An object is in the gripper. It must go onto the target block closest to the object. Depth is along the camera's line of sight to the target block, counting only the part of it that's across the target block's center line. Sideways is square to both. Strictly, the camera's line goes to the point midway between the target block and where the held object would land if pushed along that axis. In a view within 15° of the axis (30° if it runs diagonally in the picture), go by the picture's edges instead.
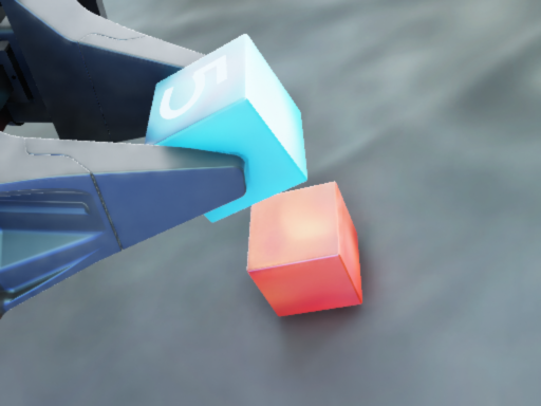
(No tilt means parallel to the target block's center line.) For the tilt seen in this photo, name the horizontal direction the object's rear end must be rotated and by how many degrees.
Right, 9°

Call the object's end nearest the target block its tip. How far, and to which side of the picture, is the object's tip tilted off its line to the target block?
9° to the right

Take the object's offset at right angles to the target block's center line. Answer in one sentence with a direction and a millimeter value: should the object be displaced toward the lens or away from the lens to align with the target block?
It should be displaced 1.5 mm away from the lens.

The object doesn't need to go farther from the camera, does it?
Yes, it does.

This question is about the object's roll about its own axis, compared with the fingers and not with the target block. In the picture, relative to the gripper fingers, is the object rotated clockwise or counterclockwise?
It's rotated counterclockwise.

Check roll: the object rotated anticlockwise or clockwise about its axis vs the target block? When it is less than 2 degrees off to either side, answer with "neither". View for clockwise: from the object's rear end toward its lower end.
Anticlockwise

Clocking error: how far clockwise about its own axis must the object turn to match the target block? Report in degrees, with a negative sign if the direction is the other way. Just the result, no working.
5

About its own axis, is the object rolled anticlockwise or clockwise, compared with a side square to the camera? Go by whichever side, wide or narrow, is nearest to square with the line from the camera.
Clockwise

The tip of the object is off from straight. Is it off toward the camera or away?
toward

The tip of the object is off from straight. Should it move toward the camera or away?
away

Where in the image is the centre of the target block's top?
(292, 224)

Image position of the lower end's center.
(258, 166)

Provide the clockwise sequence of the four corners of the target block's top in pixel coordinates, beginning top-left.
(250, 197), (336, 179), (340, 255), (245, 271)

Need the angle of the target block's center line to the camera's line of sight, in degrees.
42 degrees

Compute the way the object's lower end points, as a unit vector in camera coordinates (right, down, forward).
[0.51, 0.61, 0.61]

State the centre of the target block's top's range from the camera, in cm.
18.8 cm

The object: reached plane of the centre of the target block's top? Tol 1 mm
No

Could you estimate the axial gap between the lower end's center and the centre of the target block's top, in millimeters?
30.0 mm

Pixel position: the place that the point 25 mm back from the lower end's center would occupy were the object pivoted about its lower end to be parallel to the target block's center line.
(222, 100)

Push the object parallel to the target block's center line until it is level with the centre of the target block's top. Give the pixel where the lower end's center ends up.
(291, 228)
